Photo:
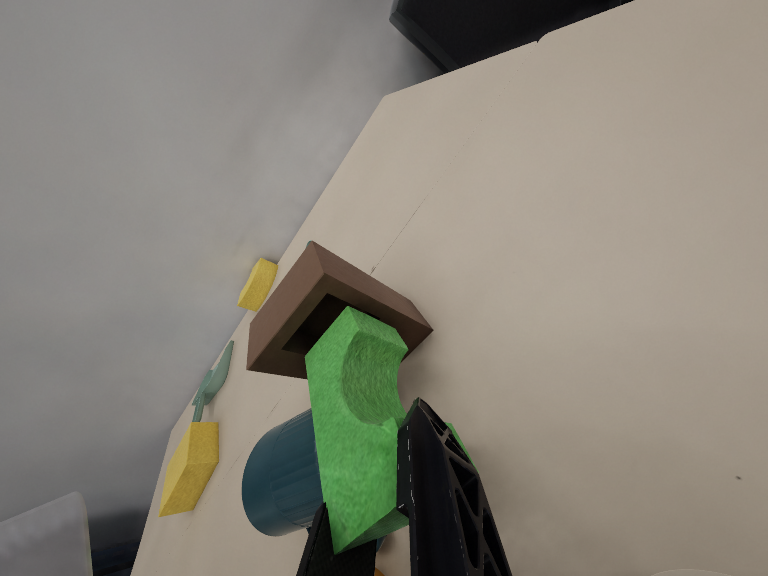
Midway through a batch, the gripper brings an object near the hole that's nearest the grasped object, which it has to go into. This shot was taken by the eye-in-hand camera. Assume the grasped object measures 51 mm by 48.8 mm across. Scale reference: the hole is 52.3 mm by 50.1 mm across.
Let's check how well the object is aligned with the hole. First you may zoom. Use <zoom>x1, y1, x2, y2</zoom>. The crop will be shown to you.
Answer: <zoom>150, 240, 450, 540</zoom>
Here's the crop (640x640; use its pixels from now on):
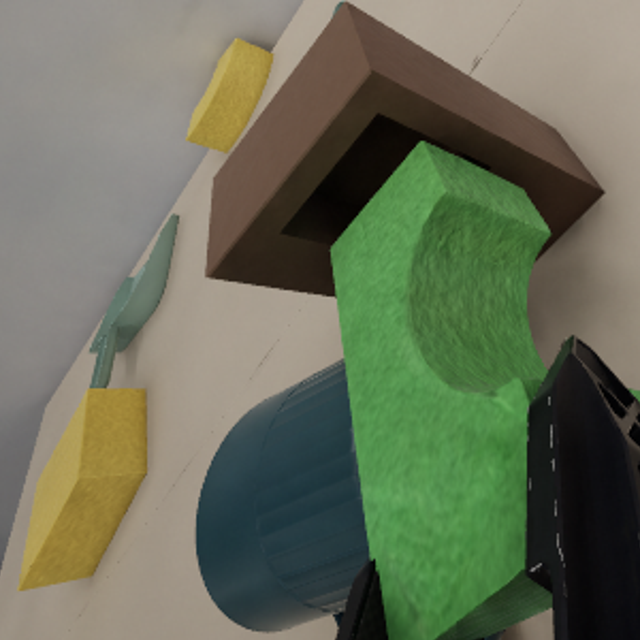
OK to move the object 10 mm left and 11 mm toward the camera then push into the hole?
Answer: Yes. It's already straight, so go ahead.
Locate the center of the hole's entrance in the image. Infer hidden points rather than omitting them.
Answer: (392, 197)
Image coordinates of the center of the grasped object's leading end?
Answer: (432, 214)
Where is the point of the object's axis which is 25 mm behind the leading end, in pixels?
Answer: (452, 272)
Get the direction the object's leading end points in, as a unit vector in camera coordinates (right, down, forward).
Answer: [-0.36, -0.54, 0.76]
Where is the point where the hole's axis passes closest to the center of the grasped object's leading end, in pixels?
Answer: (395, 205)
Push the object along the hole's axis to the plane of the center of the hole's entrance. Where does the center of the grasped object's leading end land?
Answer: (429, 207)
